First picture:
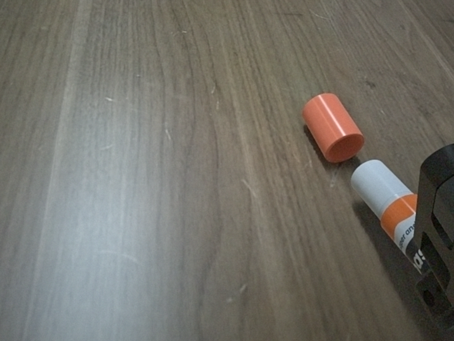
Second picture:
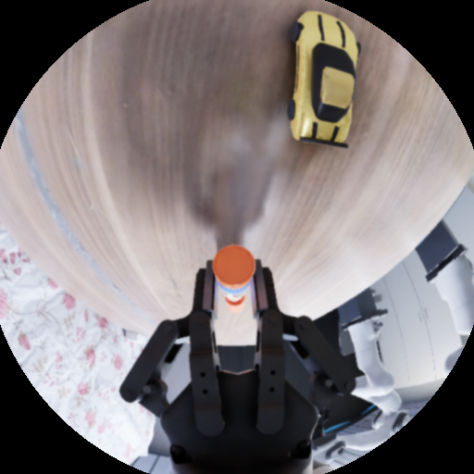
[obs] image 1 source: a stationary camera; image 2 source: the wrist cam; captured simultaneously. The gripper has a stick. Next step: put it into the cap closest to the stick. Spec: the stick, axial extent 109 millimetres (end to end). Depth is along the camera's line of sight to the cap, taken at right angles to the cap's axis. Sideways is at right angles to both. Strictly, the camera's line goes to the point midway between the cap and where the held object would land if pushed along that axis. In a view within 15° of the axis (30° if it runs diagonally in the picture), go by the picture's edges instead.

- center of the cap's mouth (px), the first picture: (345, 148)
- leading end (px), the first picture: (367, 175)
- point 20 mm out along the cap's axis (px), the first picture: (361, 174)
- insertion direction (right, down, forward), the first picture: [-0.30, -0.76, 0.58]
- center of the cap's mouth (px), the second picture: (235, 296)
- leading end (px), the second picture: (234, 292)
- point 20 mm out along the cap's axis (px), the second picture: (234, 290)
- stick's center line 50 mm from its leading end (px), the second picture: (234, 284)
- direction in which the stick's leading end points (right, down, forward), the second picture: [-0.01, 0.45, 0.90]
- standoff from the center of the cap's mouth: 23.5 mm
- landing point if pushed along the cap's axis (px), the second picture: (234, 299)
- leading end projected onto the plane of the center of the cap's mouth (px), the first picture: (347, 144)
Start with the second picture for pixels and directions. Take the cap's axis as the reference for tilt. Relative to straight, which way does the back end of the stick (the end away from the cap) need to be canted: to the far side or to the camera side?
Far side
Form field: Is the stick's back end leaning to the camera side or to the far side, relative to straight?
The back end leans 14.3° to the camera side.
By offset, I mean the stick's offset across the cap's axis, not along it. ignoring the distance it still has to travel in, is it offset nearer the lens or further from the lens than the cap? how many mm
nearer the lens, 3.9 mm
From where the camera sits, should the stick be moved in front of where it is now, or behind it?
behind
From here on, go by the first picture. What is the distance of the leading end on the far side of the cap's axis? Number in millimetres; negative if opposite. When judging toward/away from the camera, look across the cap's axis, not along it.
-2.8
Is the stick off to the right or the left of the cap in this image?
The right
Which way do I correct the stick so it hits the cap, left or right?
left
